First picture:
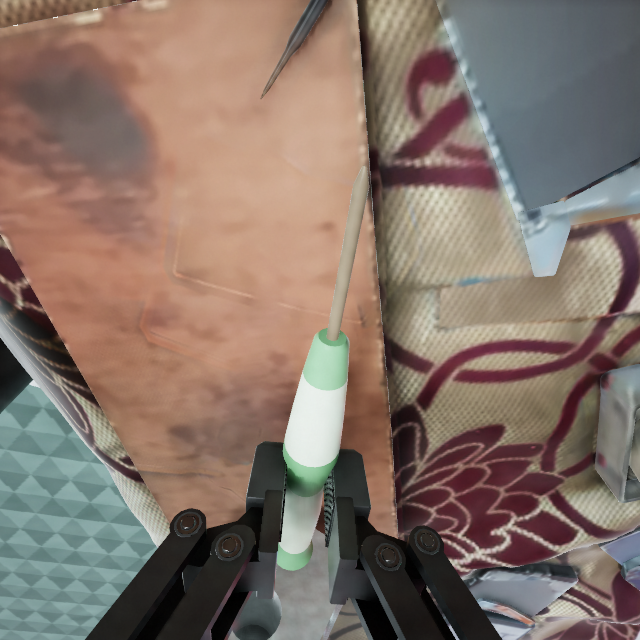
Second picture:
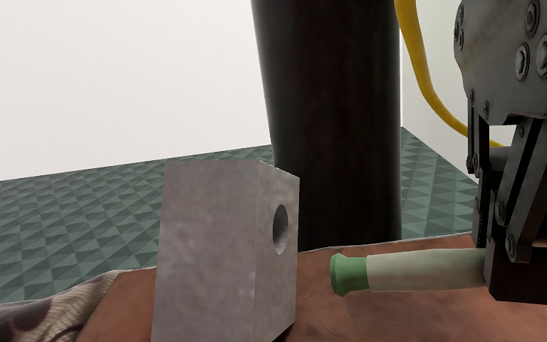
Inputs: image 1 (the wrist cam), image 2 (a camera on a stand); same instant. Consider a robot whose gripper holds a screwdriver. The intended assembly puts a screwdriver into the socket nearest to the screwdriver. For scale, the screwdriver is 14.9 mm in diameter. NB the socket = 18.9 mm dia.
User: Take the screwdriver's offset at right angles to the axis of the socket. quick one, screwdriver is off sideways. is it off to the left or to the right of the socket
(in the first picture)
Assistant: to the right
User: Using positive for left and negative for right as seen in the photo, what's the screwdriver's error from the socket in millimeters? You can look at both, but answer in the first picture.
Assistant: -9.4 mm
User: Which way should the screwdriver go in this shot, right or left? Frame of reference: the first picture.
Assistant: It should go left.
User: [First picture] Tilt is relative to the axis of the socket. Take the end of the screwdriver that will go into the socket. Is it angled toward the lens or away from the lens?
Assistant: Away from the lens
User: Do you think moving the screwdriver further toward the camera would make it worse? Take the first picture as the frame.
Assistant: No
